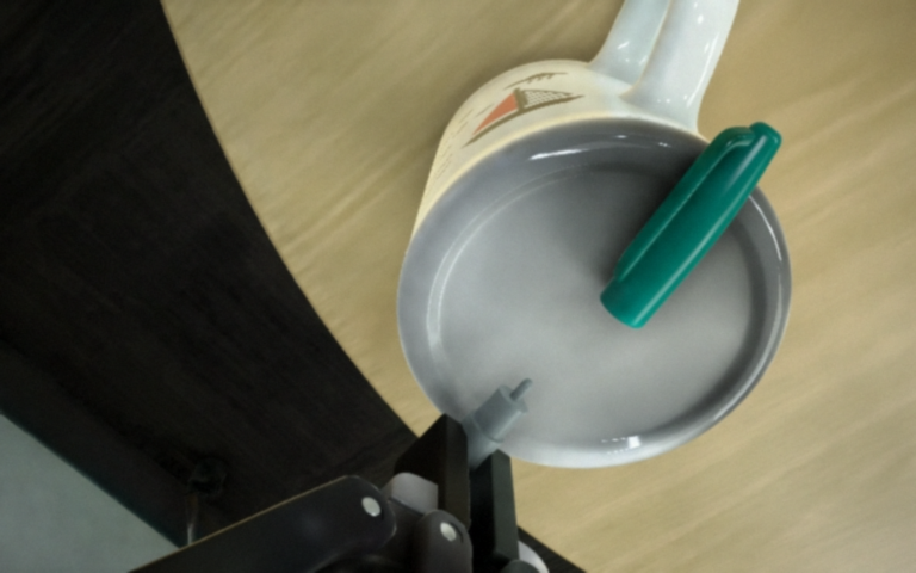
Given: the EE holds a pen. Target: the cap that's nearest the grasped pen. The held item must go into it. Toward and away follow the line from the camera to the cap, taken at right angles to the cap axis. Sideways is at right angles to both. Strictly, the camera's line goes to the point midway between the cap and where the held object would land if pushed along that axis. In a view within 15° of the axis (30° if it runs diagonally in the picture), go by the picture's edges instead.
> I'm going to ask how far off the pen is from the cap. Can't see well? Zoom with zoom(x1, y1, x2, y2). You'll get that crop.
zoom(450, 230, 700, 480)
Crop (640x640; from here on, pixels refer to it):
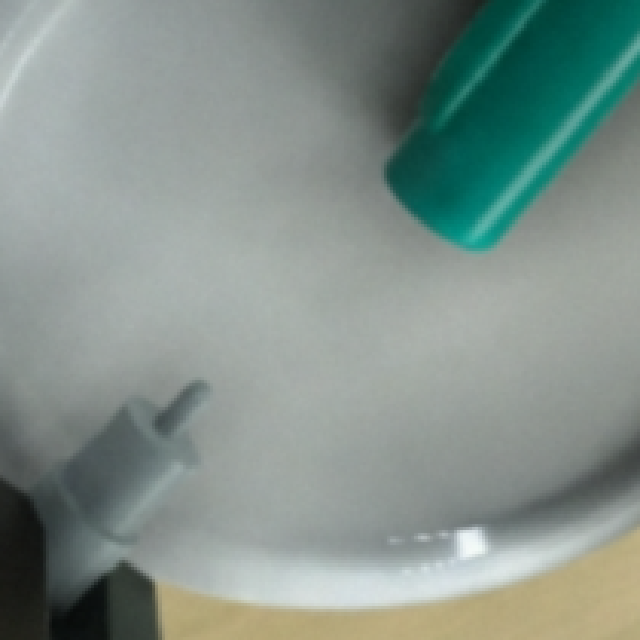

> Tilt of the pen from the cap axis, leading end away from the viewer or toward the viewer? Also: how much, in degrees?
away, 10.6°

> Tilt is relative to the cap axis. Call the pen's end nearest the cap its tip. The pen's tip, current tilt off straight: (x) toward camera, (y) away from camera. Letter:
y
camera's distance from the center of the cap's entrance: 17.8 cm

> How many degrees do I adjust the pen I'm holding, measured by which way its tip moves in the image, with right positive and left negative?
-4.5°

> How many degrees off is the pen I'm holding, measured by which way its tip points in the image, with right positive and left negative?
4.5°
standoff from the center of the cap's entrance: 26.6 mm
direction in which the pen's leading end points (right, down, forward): [0.63, -0.73, -0.26]
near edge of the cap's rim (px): (424, 222)
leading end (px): (208, 383)
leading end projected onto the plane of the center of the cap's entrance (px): (372, 177)

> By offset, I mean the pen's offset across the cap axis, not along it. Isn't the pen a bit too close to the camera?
Yes

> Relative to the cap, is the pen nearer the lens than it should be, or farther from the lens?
Nearer
